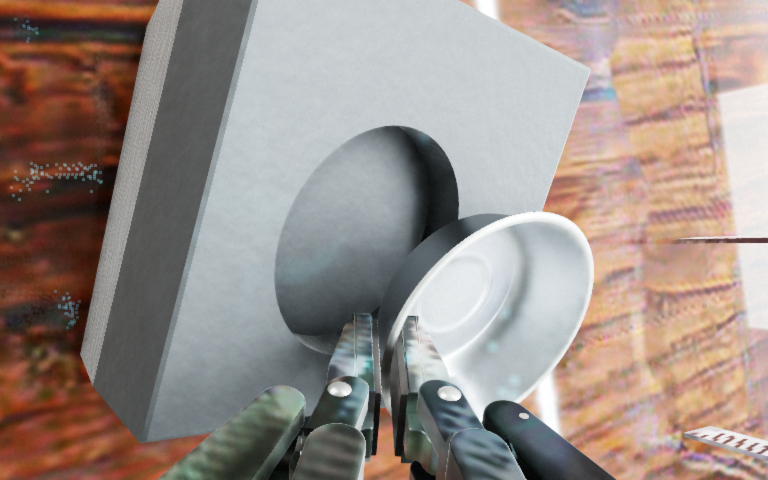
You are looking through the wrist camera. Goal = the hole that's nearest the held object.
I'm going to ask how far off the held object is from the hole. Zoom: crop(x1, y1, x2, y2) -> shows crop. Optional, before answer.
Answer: crop(130, 30, 580, 480)
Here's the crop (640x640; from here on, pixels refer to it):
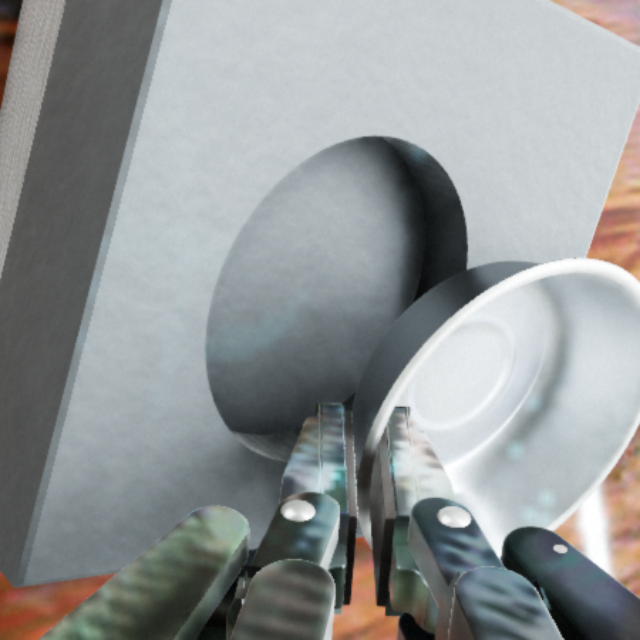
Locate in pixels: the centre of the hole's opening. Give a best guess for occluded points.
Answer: (350, 305)
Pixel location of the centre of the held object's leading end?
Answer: (457, 375)
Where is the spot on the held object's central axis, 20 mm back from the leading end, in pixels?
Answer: (515, 425)
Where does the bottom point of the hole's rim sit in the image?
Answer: (270, 458)
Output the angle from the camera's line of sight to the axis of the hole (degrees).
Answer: 47.7 degrees
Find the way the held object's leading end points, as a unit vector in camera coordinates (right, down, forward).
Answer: [-0.51, -0.46, 0.72]
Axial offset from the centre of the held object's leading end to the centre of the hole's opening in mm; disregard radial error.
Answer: 7.6 mm
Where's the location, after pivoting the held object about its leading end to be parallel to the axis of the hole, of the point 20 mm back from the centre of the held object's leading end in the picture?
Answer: (529, 412)
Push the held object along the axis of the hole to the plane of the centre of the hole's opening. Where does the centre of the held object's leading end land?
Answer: (433, 362)
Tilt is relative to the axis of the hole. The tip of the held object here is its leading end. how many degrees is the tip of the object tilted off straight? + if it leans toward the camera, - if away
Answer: -5.3°
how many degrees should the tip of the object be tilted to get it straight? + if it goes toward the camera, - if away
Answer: +5.3°
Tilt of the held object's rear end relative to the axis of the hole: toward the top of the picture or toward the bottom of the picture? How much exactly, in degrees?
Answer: down, 10.5 degrees
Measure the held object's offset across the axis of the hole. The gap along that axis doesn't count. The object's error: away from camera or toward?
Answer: Away from the camera.
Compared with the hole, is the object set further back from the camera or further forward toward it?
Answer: Further back
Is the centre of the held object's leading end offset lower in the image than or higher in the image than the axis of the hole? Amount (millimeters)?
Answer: lower, 2.5 mm
